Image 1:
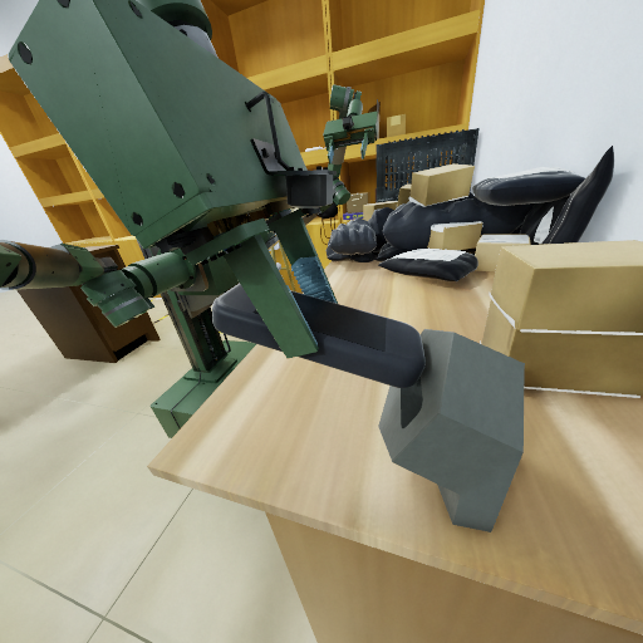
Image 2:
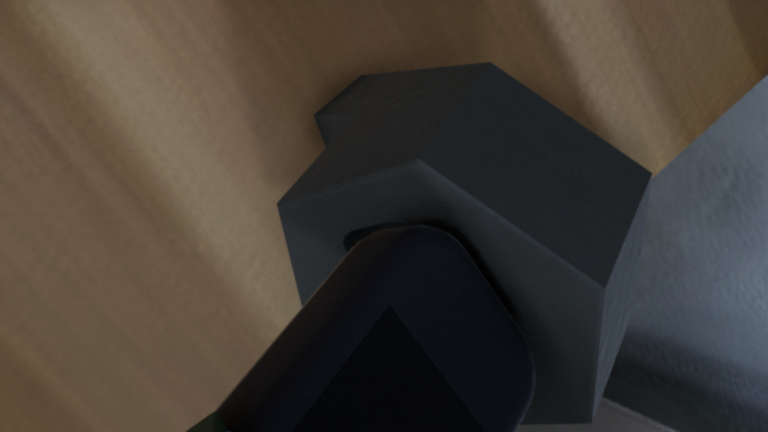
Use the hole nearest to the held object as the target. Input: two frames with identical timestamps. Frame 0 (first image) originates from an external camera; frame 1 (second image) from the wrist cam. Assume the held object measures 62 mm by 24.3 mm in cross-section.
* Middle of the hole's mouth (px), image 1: x=409, y=386
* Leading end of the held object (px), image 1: x=419, y=357
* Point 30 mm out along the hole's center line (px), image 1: x=374, y=369
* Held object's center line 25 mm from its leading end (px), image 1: x=387, y=348
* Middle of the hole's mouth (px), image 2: x=432, y=314
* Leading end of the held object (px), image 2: x=470, y=290
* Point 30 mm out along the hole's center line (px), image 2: x=385, y=392
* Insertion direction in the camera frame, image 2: [0.45, -0.61, 0.65]
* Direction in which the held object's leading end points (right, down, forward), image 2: [0.54, -0.65, 0.53]
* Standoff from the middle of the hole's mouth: 3.7 mm
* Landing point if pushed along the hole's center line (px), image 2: x=475, y=280
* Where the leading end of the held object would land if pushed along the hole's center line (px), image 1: x=424, y=359

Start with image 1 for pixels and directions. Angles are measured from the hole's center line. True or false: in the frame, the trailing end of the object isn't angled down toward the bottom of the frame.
False

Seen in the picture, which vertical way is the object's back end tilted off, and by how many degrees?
Down, 8°

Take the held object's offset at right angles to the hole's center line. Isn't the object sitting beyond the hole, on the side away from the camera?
No

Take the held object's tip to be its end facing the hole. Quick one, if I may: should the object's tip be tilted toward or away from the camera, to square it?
Away

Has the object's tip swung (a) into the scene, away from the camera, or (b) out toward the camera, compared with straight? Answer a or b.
b

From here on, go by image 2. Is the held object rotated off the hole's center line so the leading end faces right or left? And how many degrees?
4° right

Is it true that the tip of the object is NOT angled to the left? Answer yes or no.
yes
